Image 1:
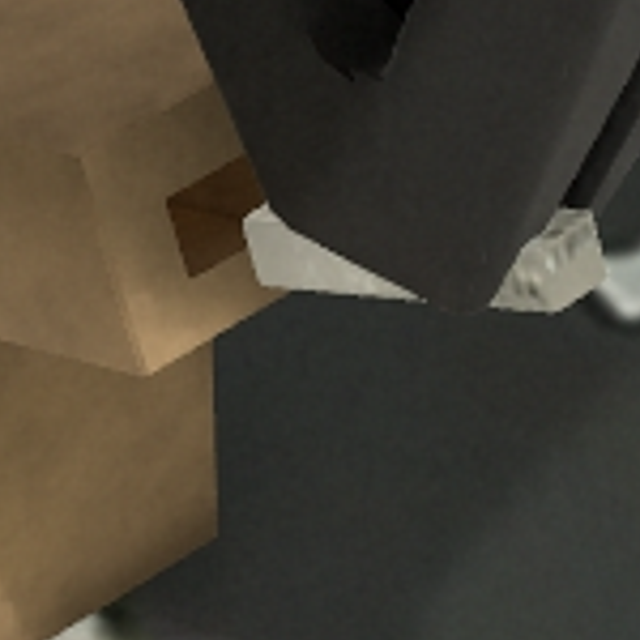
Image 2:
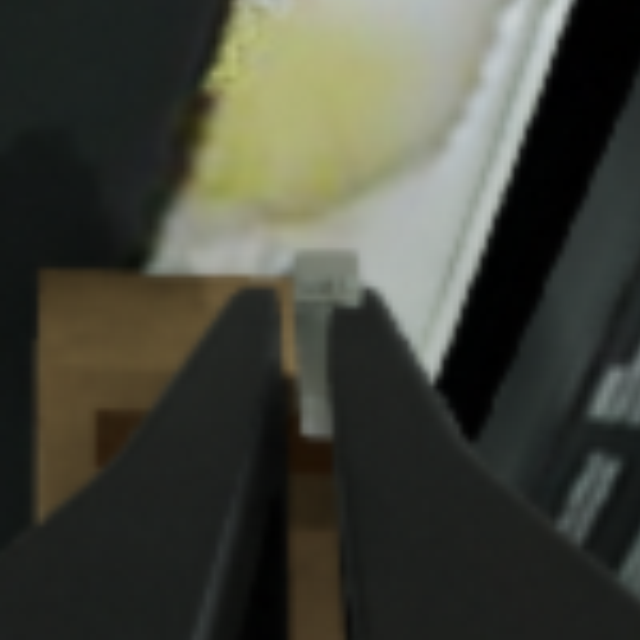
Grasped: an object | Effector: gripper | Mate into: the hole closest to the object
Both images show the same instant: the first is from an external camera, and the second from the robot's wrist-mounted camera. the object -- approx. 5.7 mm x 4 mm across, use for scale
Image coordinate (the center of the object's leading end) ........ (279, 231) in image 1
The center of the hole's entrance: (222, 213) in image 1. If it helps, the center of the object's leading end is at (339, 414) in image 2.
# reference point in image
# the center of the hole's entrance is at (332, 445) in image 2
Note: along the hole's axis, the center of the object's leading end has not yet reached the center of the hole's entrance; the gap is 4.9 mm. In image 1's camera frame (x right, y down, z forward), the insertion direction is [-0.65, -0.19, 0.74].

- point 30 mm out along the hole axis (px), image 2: (386, 253)
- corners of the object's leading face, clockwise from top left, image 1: (236, 221), (304, 175), (322, 241), (255, 286)
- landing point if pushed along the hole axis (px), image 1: (225, 218)
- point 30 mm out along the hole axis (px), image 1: (573, 293)
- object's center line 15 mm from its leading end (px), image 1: (483, 253)

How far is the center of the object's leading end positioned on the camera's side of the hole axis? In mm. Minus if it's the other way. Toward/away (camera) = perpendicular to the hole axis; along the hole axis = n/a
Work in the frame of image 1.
-0.2
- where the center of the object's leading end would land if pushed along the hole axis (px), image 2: (331, 441)

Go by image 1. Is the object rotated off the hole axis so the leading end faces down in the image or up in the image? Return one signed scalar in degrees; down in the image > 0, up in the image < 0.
4.8

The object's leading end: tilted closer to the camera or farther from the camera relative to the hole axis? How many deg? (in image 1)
7.7 degrees closer

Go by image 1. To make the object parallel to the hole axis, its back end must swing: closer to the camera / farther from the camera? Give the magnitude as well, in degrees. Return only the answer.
7.7 degrees closer
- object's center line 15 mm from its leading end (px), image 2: (331, 319)
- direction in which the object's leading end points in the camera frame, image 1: [-0.76, -0.12, 0.64]
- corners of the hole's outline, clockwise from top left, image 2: (287, 415), (374, 417), (377, 475), (289, 473)

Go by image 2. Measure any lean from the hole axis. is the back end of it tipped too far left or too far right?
left

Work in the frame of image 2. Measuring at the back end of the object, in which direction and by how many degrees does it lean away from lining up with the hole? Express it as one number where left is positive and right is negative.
+8.9°
